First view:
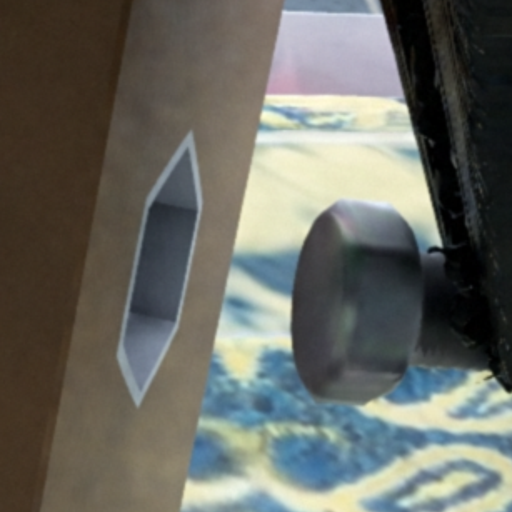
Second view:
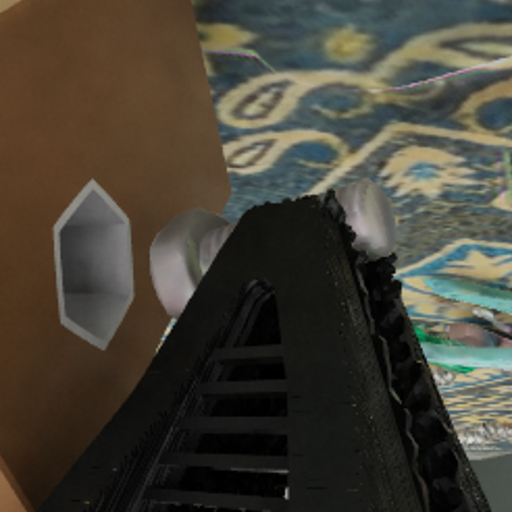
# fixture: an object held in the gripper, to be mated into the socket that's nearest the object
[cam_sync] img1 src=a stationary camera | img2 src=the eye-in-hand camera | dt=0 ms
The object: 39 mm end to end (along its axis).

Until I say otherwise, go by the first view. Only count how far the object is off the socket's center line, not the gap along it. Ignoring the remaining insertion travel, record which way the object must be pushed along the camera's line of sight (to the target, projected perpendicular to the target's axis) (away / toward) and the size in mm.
Away, 1.7 mm
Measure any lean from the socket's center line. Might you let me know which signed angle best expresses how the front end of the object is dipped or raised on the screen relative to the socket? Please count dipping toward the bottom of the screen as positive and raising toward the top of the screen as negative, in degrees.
+7°
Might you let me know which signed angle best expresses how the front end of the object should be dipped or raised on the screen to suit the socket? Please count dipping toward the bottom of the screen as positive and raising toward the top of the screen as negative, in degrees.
-7°
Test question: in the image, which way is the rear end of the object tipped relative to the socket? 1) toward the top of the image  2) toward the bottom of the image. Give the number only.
1
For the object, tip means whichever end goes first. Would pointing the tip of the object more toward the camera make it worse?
Yes
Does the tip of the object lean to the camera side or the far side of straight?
It leans to the camera side, by 22°.
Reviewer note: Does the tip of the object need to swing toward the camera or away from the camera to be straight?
The tip needs to swing 22° away from the camera.
